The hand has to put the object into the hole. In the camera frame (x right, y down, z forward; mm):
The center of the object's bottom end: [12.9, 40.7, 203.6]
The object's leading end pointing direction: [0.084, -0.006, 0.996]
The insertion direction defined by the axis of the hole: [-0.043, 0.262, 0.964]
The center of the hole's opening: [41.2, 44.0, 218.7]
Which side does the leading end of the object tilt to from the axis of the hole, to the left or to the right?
right
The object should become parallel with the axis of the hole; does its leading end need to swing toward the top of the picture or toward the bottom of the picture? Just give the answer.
down
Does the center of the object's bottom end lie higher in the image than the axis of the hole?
no
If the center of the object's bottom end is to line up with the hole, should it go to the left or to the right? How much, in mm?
28.9 mm right
